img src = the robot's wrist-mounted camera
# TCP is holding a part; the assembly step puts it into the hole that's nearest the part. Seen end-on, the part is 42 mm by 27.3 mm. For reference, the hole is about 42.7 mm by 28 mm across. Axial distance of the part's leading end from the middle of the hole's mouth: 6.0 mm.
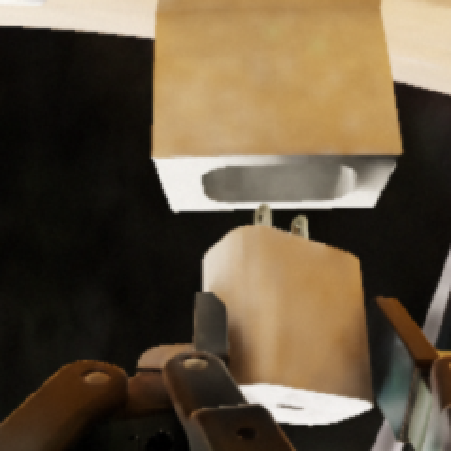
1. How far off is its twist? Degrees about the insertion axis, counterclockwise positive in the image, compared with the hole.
-33

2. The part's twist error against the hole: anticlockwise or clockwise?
The twist error is clockwise.

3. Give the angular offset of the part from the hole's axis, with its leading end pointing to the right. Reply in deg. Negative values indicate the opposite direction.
-1

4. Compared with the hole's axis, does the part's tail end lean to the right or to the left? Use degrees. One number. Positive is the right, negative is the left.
1

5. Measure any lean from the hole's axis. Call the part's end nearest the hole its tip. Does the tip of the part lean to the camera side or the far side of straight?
It leans to the far side, by 14°.

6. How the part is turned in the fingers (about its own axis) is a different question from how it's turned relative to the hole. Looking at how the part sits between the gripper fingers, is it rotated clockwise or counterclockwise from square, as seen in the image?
Clockwise

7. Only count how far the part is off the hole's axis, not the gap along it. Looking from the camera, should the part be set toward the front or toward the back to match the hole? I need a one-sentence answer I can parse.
It should be set toward the front.

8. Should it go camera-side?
Yes.
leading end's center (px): (280, 212)
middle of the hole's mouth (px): (278, 184)
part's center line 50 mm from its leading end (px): (288, 378)
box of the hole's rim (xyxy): [201, 164, 356, 203]
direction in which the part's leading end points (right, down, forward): [0.01, -0.93, 0.38]
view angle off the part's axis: 57 deg
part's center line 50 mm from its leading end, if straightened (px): (286, 387)
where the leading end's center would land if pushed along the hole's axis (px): (279, 192)
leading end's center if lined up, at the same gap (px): (279, 204)
